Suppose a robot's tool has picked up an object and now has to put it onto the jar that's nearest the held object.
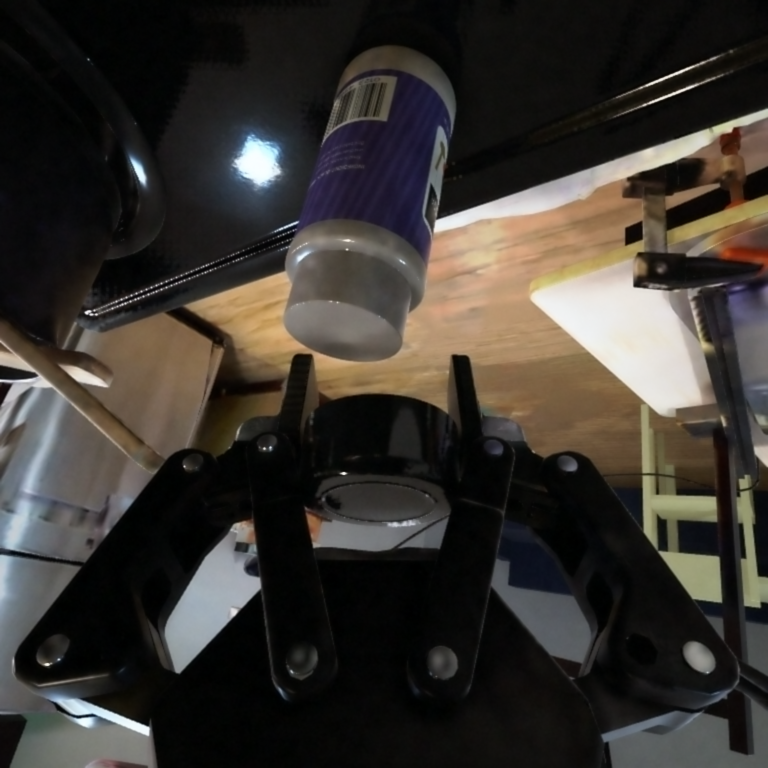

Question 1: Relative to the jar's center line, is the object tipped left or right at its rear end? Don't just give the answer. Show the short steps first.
Leading end at (381, 432)
20 mm back along its center line: (378, 498)
If it were straight, that would be at (368, 500)
The difference has a component of 8.3 px right
At about 3.61 px/mm, that's 8.3 / 3.61 = 2.3 mm
Its rear end leans asin(2.3 / 20) = 7° that way, so its leading end points left
Answer: right
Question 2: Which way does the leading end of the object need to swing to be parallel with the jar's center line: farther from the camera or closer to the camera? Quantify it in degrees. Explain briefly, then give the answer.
If it were straight, the object would be seen about 73° from end-on
It's seen about 63° from end-on
Its rear end leans 73 - 63 = 10° closer to the camera, so its leading end points farther from the camera
Answer: 10° closer
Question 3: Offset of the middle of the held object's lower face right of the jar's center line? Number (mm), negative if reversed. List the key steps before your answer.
Leading end at (381, 432), jar at (342, 335)
Gap along the axis ≈ 29.8 mm
Pushed straight on, it lands at (397, 343)
Its miss has a component of 55.7 px right
Scale that way ≈ 3.15 px/mm
Offset = 55.7 / 3.15 = 17.7 mm
Answer: 17.7
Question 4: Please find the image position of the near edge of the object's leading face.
(391, 393)
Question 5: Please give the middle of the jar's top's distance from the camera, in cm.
16.3 cm
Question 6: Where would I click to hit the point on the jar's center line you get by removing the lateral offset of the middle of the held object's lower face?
(322, 422)
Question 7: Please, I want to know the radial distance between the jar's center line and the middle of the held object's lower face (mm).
17.8
